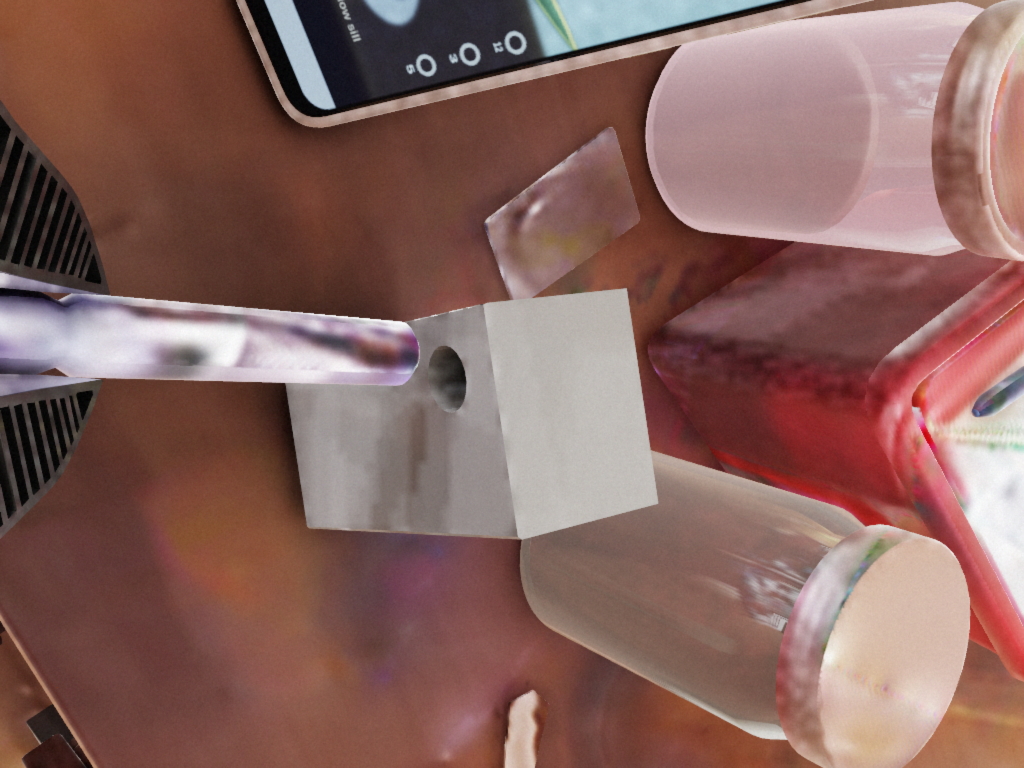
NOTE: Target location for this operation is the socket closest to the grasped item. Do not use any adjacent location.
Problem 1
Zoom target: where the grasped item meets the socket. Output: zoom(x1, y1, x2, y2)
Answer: zoom(170, 200, 520, 550)
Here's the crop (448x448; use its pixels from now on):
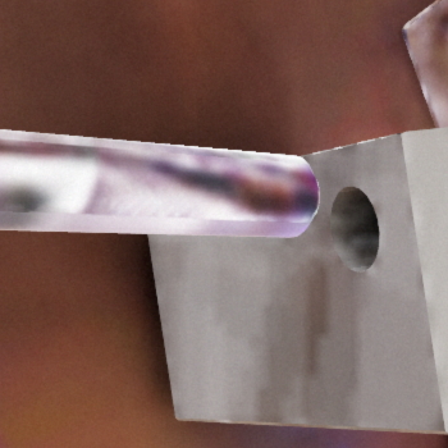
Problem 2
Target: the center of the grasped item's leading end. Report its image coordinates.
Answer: x=305, y=197
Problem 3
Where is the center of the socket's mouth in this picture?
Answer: x=354, y=229
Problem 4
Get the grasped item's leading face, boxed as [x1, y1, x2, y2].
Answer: [285, 162, 325, 231]
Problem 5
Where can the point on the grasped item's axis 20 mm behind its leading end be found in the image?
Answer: x=197, y=191
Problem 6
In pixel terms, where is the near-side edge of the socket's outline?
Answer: x=378, y=226
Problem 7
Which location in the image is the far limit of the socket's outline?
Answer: x=331, y=232
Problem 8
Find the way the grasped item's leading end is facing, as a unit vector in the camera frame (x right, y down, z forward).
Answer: [0.76, 0.03, 0.65]
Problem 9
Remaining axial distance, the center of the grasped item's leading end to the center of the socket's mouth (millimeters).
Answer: 5.4 mm
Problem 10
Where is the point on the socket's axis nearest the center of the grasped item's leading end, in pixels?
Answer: x=325, y=233
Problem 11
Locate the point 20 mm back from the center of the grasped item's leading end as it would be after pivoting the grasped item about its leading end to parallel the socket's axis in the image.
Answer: x=193, y=212
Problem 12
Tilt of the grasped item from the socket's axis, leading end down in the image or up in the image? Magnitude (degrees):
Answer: 9° down
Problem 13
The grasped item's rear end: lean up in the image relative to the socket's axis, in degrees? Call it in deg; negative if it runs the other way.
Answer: 9
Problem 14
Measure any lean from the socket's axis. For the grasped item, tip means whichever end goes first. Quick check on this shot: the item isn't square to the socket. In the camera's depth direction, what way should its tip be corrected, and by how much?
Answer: Toward the camera, 4°
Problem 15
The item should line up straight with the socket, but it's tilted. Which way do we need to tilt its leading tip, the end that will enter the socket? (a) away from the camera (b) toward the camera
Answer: b
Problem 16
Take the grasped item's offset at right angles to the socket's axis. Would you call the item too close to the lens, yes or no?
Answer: No
